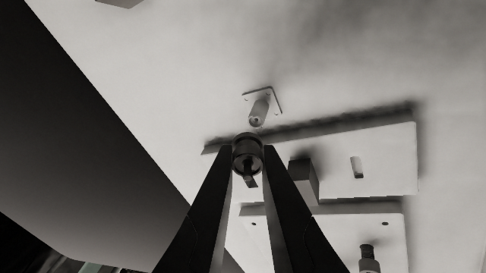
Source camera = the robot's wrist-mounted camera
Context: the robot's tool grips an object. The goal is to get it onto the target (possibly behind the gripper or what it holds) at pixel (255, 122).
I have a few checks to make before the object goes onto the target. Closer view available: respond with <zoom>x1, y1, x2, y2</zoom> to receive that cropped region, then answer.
<zoom>180, 100, 280, 200</zoom>
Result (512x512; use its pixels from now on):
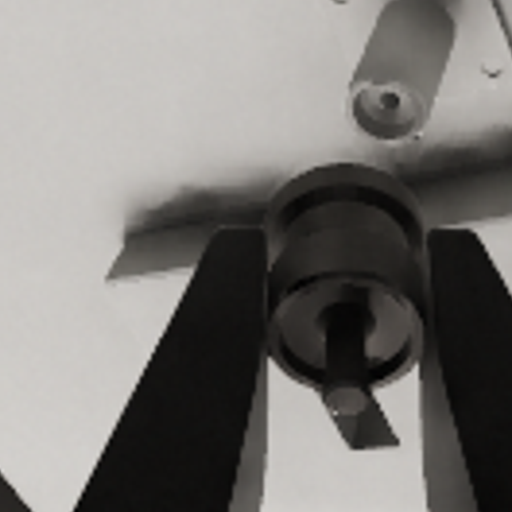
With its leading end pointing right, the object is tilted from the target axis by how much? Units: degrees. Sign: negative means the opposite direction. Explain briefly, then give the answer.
Leading end at (343, 227)
20 mm back along its center line: (346, 381)
If it were straight, that would be at (282, 389)
The difference has a component of 56.7 px right
At about 12.74 px/mm, that's 56.7 / 12.74 = 4.5 mm
Its tail end leans asin(4.5 / 20) = 13° that way, so its leading end points left
Final answer: -13
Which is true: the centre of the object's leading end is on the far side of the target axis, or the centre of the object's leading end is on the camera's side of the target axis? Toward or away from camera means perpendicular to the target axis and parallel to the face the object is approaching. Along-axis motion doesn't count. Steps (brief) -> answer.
Leading end at (343, 227), target at (384, 113)
Gap along the axis ≈ 10.6 mm
Pushed straight on, it lands at (370, 157)
Its miss has a component of 46.3 px away from the camera
Scale that way ≈ 8.1 px/mm
Offset = 46.3 / 8.1 = 5.7 mm
Final answer: Far side
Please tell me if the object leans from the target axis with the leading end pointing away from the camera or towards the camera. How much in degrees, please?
9 degrees away
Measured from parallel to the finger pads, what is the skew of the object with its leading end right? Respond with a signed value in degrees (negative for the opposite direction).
1
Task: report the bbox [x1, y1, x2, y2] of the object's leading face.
[263, 160, 424, 289]
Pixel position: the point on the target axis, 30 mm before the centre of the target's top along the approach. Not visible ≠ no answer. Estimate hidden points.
(298, 338)
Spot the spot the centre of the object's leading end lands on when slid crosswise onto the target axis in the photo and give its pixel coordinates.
(358, 182)
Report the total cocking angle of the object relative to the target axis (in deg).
16
